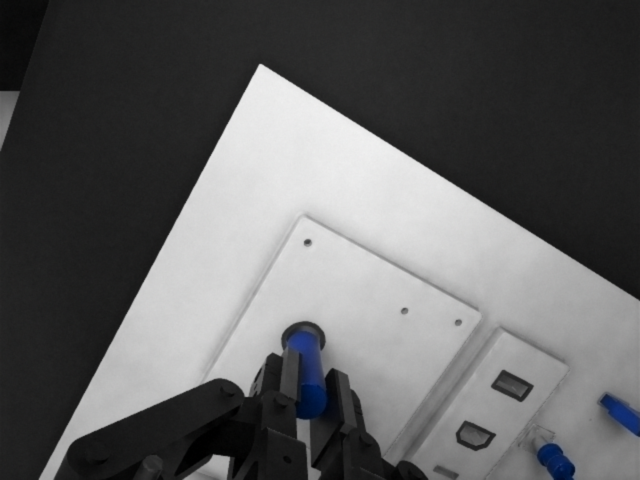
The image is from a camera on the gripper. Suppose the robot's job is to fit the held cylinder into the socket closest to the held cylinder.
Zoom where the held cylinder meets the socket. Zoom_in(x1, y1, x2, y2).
zoom_in(210, 300, 370, 460)
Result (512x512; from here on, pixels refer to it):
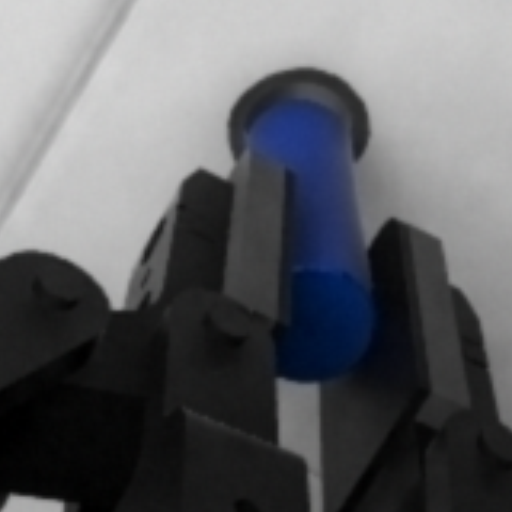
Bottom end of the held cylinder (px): (298, 147)
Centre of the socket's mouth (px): (297, 131)
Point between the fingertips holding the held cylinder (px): (307, 278)
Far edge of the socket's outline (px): (306, 179)
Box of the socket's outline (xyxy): [243, 82, 352, 180]
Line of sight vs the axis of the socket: 30 degrees
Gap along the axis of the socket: 4.0 mm
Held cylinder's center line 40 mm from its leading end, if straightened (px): (327, 306)
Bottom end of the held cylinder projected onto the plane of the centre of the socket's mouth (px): (295, 134)
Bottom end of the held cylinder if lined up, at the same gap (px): (300, 144)
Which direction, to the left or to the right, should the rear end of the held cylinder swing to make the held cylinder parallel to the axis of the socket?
Right
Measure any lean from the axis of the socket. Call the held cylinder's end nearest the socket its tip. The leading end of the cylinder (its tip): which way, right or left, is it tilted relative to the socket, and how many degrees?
Right, 3°
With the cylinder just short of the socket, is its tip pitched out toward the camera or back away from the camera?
Back away from the camera
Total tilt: 6 degrees
